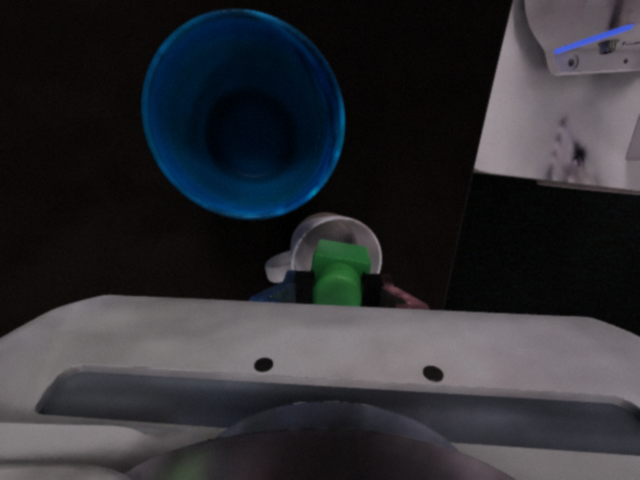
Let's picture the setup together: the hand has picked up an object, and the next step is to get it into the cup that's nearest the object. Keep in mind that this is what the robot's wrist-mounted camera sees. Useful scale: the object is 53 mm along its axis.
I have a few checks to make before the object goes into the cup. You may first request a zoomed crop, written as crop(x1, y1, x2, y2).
crop(220, 170, 380, 330)
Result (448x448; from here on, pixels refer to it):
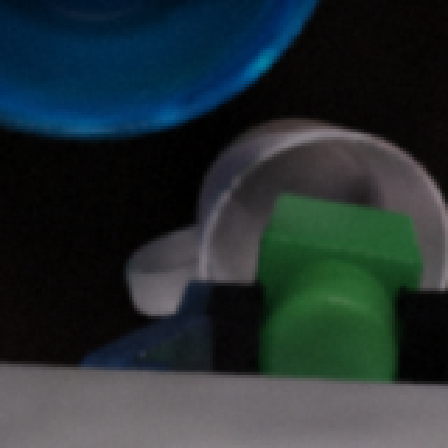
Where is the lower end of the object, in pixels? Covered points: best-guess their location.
[334, 267]
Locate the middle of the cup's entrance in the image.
[328, 261]
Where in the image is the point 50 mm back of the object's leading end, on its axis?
[326, 352]
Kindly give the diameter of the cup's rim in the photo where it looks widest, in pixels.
248 px
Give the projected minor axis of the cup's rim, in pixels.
226 px
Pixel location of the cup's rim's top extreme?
[330, 139]
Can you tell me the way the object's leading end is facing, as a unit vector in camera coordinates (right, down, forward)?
[0.09, -0.23, 0.97]
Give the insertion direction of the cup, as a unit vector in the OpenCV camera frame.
[-0.19, -0.24, 0.95]
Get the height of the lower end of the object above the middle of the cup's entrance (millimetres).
5 mm
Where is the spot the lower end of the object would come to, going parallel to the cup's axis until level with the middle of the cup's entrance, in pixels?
[329, 260]
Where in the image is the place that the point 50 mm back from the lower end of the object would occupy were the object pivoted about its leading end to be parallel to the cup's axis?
[403, 357]
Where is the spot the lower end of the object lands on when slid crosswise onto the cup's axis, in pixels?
[333, 268]
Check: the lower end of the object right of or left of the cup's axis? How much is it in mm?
0 mm
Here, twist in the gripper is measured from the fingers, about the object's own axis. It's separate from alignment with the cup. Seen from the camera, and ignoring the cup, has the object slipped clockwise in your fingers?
Yes
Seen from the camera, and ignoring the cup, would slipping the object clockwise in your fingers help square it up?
No
